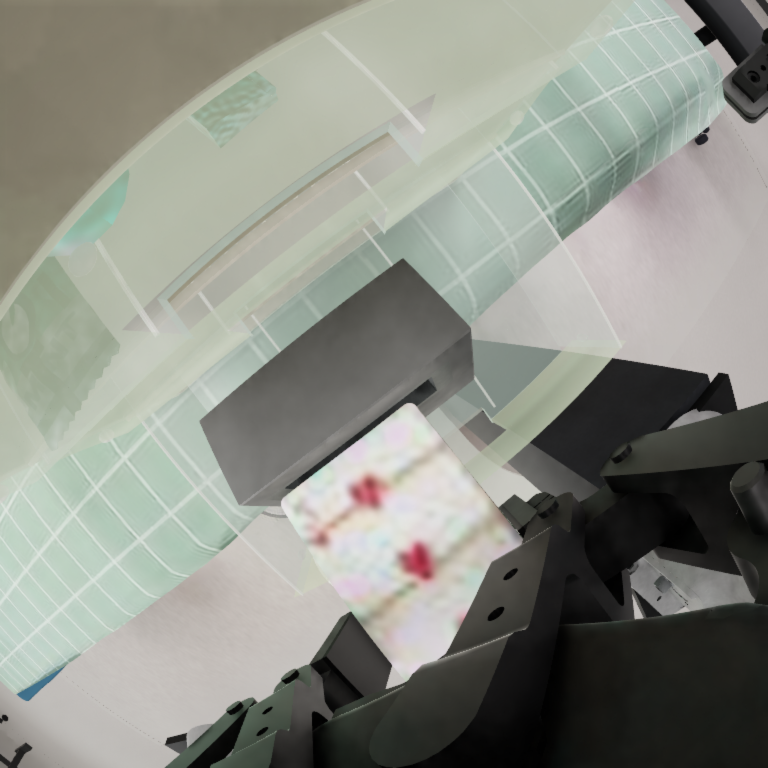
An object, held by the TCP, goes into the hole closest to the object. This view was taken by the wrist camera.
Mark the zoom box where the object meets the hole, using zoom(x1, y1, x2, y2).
zoom(160, 290, 530, 660)
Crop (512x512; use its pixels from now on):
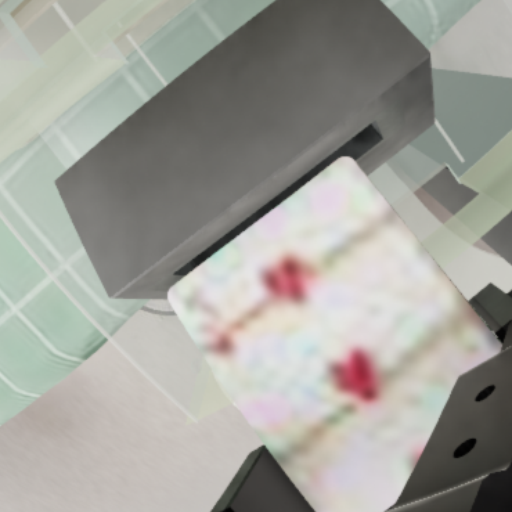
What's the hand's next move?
Move the object 7.8 mm right. Then guide it straight in.
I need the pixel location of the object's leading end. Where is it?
(257, 227)
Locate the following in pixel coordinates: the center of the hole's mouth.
(280, 205)
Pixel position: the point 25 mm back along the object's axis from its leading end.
(316, 309)
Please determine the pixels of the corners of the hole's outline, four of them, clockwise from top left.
(171, 274), (375, 119), (383, 139), (200, 277)
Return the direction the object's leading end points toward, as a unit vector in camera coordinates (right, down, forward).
[-0.58, -0.73, 0.36]
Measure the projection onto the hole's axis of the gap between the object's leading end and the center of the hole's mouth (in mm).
1.4
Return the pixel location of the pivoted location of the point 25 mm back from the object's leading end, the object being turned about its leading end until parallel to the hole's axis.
(314, 310)
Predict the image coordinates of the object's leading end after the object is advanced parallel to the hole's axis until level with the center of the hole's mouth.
(254, 223)
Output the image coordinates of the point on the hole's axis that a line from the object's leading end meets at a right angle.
(283, 210)
